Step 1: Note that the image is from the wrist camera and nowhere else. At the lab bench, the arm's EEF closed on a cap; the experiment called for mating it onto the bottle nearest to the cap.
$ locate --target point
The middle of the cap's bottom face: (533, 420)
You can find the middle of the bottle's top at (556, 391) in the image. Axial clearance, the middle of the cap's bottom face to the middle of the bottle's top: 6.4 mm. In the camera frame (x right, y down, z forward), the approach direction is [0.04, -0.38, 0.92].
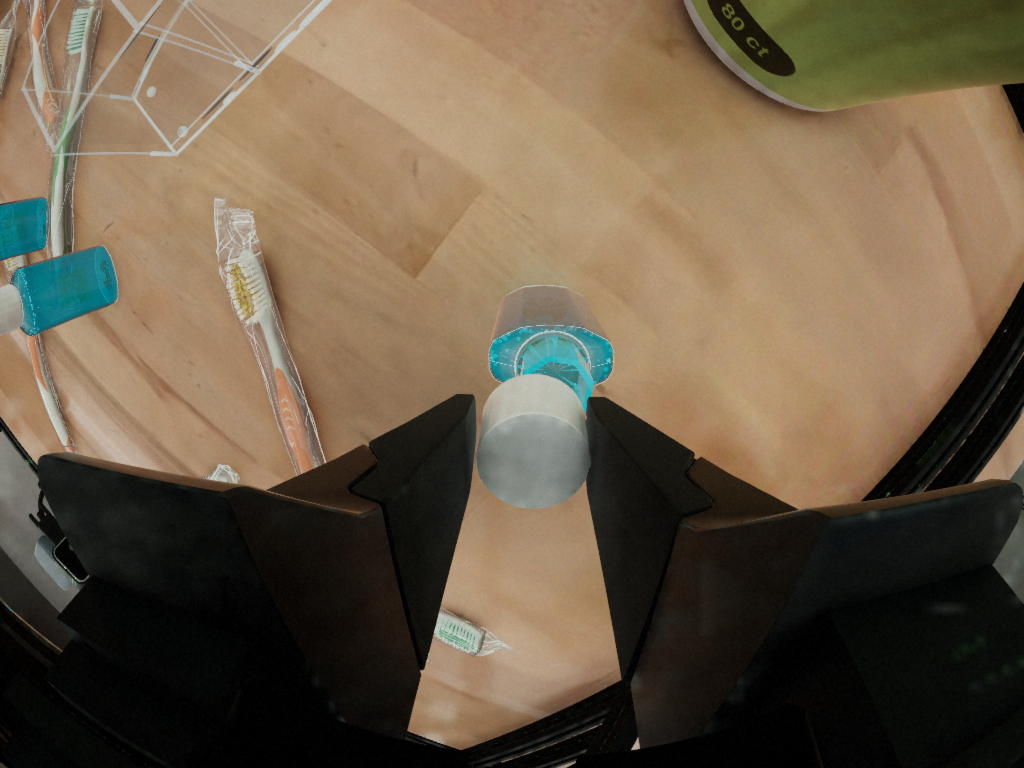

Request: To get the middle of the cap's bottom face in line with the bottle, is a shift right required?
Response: yes
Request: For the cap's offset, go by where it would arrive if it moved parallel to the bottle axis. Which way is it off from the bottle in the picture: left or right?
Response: Left
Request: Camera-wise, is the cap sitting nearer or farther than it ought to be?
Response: farther
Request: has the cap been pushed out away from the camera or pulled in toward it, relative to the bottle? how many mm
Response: pushed out away from the camera, 4 mm
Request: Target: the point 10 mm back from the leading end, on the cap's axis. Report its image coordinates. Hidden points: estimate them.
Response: (533, 443)
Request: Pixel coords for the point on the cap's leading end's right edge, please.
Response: (584, 417)
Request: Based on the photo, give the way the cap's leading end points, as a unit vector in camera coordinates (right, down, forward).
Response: [0.04, -0.38, 0.92]
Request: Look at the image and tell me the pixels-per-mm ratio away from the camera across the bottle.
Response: 3.9
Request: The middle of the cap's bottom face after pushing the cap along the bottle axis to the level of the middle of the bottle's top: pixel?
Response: (533, 408)
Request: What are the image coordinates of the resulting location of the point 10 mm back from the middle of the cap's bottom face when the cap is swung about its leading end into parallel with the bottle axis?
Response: (533, 443)
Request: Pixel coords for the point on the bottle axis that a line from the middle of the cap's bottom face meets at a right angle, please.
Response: (557, 402)
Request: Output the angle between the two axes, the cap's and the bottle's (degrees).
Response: 0
